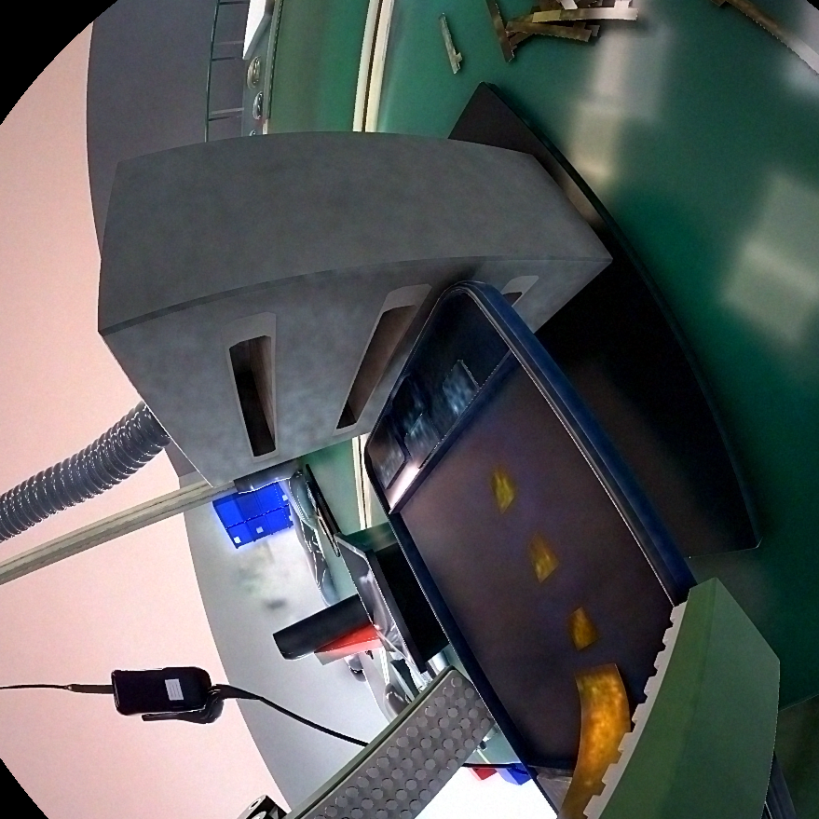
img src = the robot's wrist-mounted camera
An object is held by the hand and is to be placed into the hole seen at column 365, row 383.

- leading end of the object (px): (404, 379)
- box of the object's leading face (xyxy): [360, 278, 471, 448]
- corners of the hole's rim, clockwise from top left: (384, 309), (419, 303), (356, 423), (335, 430)
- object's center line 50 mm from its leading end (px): (495, 547)
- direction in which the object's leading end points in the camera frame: [-0.46, -0.82, 0.35]
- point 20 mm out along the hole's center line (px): (390, 442)
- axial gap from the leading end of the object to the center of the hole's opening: 7.9 mm
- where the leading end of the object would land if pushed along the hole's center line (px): (393, 354)
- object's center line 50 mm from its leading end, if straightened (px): (483, 550)
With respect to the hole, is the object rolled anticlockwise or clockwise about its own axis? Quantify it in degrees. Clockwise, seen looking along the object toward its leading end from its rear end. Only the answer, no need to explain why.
clockwise, 9.8°
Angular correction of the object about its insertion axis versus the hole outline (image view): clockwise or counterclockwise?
counterclockwise
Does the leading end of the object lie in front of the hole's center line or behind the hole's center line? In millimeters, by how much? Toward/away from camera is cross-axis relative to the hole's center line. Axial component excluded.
in front, 11.6 mm
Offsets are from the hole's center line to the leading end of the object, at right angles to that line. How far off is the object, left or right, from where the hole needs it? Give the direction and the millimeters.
10.7 mm right
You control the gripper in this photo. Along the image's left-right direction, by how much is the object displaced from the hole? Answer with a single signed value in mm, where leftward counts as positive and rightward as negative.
-10.7 mm
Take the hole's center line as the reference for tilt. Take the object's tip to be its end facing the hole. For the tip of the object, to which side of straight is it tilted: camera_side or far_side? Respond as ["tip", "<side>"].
["tip", "far_side"]
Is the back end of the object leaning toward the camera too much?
Yes
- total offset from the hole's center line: 15.7 mm
